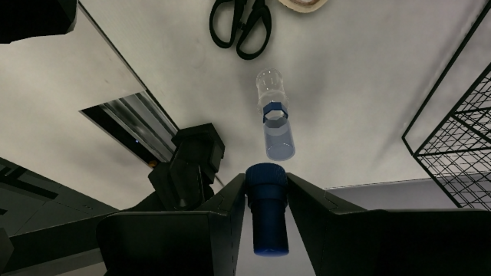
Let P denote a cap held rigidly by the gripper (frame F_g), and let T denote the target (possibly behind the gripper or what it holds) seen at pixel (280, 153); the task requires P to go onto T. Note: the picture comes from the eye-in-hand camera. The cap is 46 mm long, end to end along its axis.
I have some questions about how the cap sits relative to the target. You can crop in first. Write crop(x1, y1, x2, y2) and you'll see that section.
crop(180, 106, 350, 276)
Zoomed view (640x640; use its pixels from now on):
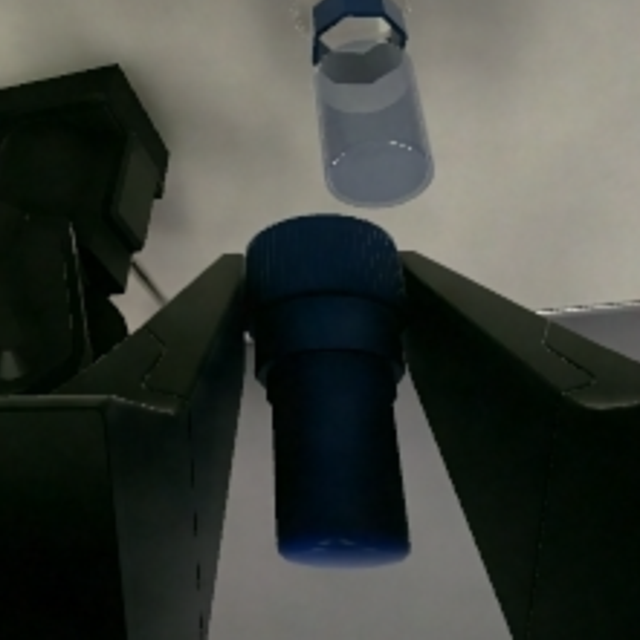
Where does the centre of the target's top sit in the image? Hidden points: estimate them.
(379, 178)
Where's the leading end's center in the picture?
(320, 256)
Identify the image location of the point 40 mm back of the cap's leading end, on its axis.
(340, 512)
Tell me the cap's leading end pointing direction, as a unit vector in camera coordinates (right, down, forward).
[0.02, -0.72, 0.70]
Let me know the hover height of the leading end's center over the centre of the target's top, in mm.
12 mm
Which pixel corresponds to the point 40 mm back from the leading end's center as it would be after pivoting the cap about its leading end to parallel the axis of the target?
(335, 511)
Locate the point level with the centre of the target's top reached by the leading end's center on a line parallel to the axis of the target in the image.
(316, 205)
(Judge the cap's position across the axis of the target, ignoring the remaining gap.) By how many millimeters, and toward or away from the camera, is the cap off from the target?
7 mm away from the camera.
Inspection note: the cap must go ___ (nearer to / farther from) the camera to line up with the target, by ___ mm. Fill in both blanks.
Nearer to, 7 mm
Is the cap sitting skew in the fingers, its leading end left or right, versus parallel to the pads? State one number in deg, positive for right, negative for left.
1.3
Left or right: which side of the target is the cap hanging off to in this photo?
left
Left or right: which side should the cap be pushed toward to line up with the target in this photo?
right
